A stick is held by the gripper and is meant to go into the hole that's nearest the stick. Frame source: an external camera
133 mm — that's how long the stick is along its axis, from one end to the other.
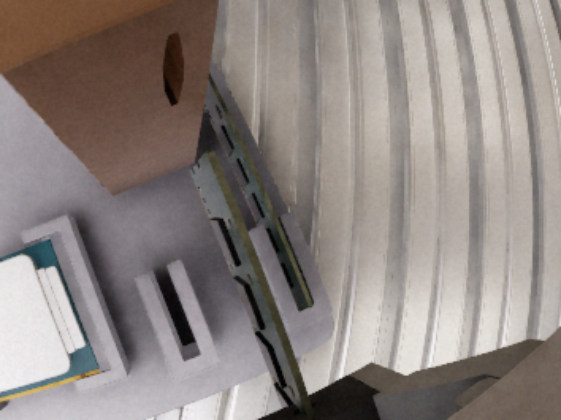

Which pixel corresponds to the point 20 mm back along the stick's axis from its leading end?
(242, 266)
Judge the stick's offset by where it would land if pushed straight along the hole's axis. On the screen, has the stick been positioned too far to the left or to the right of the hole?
It has been positioned too far to the left.
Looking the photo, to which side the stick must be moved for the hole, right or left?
Right
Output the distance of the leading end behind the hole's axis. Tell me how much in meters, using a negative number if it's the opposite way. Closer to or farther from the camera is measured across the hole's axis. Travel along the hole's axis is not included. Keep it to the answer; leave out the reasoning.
0.0022
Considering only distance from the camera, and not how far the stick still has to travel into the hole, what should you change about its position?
Move it closer to the camera
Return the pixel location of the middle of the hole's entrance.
(173, 75)
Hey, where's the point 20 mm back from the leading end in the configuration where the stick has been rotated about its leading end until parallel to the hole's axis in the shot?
(244, 267)
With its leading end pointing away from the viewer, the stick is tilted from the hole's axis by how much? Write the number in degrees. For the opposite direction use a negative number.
-7
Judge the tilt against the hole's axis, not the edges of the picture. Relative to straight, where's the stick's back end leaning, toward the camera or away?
It's leaning away from the camera.
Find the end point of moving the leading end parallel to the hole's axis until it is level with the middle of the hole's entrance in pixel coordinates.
(163, 85)
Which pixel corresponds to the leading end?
(199, 162)
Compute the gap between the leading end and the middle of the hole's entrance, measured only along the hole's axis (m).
0.0159
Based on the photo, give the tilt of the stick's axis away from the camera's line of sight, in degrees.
86
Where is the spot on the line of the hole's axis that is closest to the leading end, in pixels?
(210, 154)
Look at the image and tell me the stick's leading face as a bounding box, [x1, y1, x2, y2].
[189, 148, 213, 171]
